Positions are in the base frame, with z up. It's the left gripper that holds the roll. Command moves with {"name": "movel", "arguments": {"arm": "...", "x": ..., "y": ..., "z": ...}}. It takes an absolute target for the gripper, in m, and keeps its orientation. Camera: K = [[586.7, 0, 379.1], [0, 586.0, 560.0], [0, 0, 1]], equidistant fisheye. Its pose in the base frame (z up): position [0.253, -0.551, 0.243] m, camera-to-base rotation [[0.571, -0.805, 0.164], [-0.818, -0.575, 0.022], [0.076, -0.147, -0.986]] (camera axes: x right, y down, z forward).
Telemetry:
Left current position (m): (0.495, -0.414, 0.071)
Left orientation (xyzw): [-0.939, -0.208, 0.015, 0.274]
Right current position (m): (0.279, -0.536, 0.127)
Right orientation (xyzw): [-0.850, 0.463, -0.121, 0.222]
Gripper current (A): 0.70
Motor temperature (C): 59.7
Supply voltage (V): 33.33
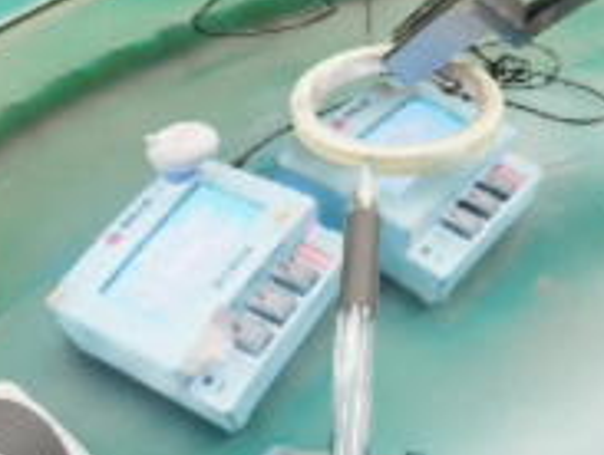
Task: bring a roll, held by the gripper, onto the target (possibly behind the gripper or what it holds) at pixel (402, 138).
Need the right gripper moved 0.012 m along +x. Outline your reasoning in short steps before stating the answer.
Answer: Now at (0.279, -0.536, 0.127)
Move by (0.012, 0.000, 0.000)
x: 0.279 + 0.012 = 0.291
y: -0.536 + 0.000 = -0.536
z: 0.127 + 0.000 = 0.127
Answer: {"name": "movel", "arguments": {"arm": "right", "x": 0.291, "y": -0.536, "z": 0.127}}
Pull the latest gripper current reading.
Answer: 0.70 A
